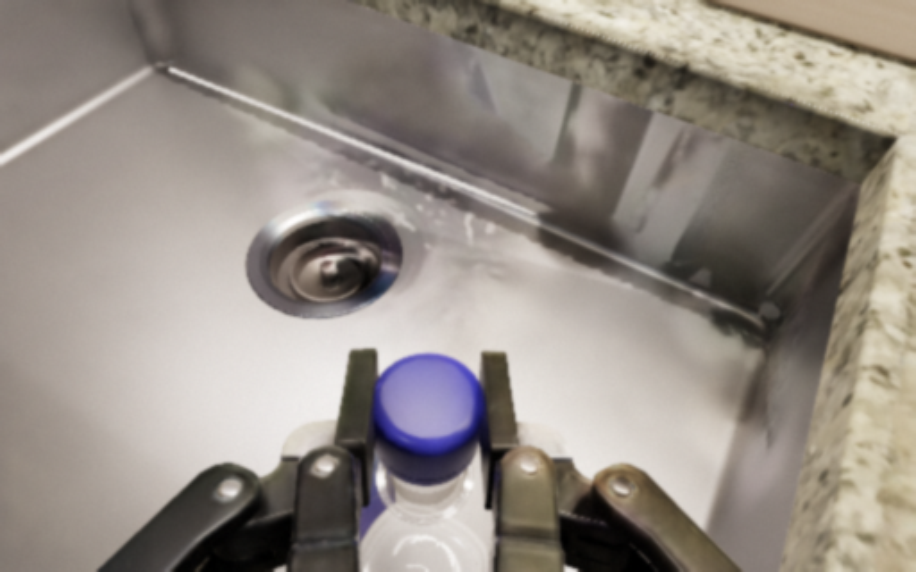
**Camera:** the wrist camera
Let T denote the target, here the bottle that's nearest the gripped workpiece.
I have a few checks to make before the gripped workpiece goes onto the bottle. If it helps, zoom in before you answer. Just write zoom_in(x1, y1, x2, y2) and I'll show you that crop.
zoom_in(320, 392, 500, 572)
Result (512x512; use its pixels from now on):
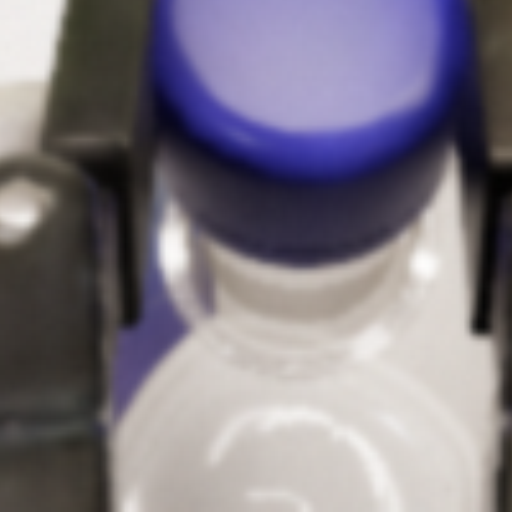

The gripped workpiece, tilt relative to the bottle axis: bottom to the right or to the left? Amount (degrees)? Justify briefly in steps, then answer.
Bottom at (304, 124)
20 mm back along its center line: (308, 24)
If it were straight, that would be at (306, 36)
The difference has a component of 1.9 px to the right
At about 11.05 px/mm, that's 1.9 / 11.05 = 0.2 mm
Its upper end leans asin(0.2 / 20) = 1° that way, so its bottom points to the left
So: left, 1°

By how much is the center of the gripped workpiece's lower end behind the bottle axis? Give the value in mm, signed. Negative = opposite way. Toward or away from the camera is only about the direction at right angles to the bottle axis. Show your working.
Bottom at (304, 124), bottle at (303, 161)
Gap along the axis ≈ 2.3 mm
Pushed straight on, it lands at (304, 133)
Its miss has a component of 28.0 px away from the viewer
Scale that way ≈ 9.45 px/mm
Offset = 28.0 / 9.45 = 3.0 mm
So: 3.0
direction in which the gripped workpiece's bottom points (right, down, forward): [-0.06, 0.65, 0.76]
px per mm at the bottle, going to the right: 10.0
